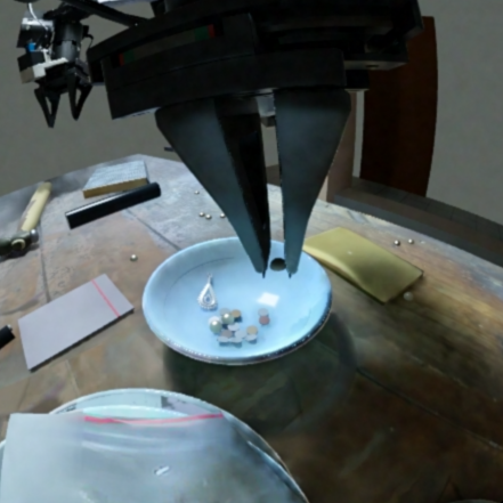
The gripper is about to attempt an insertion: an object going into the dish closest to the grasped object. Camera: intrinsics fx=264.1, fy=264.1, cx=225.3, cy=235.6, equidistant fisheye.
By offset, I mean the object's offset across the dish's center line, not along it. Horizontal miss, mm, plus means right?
19.2 mm
